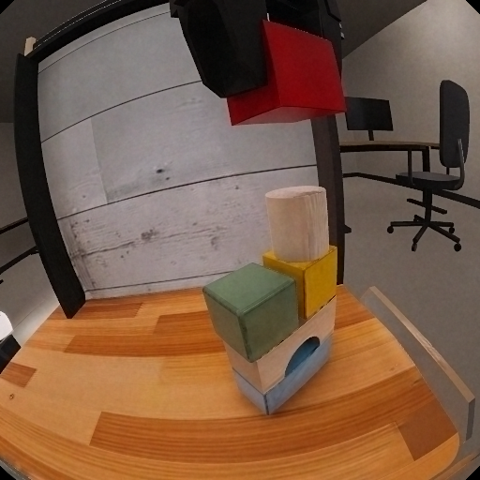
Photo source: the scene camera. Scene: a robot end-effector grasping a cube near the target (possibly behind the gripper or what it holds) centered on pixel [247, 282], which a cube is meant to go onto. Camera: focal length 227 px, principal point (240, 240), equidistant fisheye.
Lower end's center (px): (288, 116)
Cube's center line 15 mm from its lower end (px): (281, 77)
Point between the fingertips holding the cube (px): (282, 91)
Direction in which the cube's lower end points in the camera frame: [0.17, 0.92, 0.35]
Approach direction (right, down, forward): [0.16, 0.93, 0.34]
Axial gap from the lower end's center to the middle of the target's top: 61.7 mm
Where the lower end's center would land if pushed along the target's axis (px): (305, 274)
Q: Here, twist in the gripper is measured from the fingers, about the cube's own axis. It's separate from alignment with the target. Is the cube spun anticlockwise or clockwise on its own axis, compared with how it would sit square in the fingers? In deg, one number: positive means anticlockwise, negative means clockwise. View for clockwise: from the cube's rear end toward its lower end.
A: -7
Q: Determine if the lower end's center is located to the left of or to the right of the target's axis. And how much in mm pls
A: Right, 24.3 mm
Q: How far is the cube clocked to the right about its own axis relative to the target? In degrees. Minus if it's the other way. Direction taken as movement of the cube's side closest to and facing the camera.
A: -7
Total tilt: 1°
